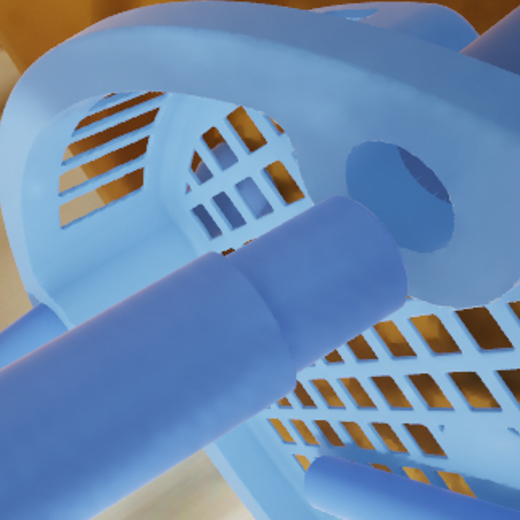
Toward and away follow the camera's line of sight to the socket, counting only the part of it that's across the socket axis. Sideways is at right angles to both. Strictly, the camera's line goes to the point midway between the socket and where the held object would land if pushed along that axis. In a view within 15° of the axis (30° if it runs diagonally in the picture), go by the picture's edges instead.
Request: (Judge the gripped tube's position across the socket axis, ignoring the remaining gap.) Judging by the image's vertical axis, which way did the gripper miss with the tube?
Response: Down

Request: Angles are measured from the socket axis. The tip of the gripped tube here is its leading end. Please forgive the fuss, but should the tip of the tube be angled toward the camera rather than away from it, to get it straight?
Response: No

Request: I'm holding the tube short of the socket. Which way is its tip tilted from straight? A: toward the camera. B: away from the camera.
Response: A

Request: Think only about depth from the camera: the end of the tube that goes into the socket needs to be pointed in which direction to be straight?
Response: Away from the camera

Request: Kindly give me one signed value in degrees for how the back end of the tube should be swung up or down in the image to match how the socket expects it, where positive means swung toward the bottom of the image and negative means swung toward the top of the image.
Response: +9°
